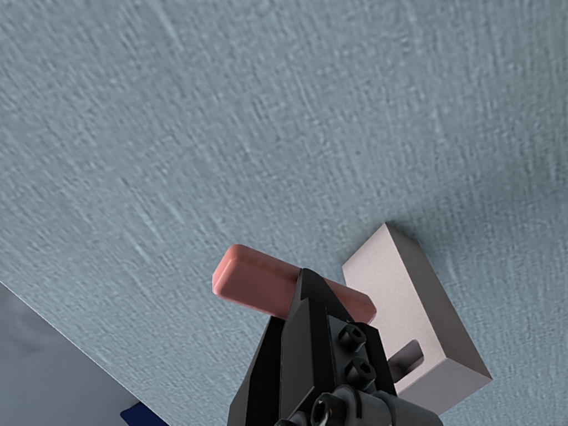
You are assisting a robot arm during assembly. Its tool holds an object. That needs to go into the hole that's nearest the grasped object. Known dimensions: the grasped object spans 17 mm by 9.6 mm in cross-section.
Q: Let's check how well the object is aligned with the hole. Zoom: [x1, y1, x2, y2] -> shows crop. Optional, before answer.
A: [200, 96, 530, 426]
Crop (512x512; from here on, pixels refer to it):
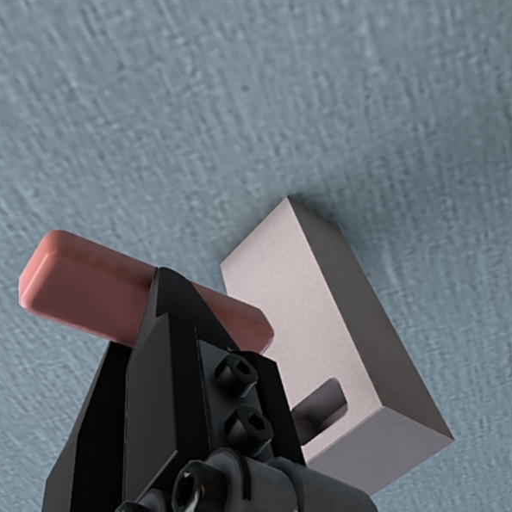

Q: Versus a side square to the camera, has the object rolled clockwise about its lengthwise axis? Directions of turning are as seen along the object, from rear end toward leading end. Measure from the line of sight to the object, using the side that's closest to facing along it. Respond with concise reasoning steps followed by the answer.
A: Across its leading end, its midline runs from [235, 371] to [273, 323]
Square to the camera, that would run from [243, 380] to [264, 315]
So it's rolled about 30° clockwise
Answer: Yes

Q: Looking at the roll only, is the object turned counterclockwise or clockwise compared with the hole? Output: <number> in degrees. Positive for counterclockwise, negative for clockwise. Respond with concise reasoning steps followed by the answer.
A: Across its leading end, its midline runs from [235, 371] to [273, 323]
Matched to the hole, that would run from [234, 367] to [275, 327]
So it's rolled about 9° counterclockwise
Answer: 9

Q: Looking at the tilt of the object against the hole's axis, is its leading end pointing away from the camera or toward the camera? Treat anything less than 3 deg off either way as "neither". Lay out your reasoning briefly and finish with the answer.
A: If it were straight, the object would be seen about 53° from end-on
It's seen about 52° from end-on
Its rear end leans 53 - 52 = 1° toward the camera, so its leading end points away from the camera
Answer: neither

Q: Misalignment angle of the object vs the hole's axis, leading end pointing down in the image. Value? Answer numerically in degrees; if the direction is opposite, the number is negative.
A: -5

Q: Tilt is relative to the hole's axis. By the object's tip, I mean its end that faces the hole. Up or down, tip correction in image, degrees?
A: Down 5°

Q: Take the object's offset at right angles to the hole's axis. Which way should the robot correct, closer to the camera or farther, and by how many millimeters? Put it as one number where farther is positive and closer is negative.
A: +7.6 mm

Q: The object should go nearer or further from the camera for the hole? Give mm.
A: Further, 7.6 mm.

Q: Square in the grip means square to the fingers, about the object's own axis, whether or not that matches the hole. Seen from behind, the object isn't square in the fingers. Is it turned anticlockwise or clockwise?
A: anticlockwise
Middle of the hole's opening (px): [317, 411]
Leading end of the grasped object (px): [254, 347]
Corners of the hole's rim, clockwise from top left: [287, 412], [335, 373], [350, 410], [298, 449]
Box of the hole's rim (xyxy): [287, 373, 350, 449]
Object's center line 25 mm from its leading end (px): [166, 315]
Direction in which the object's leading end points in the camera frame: [0.84, 0.39, 0.37]
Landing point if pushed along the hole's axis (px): [348, 393]
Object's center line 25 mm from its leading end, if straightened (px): [168, 306]
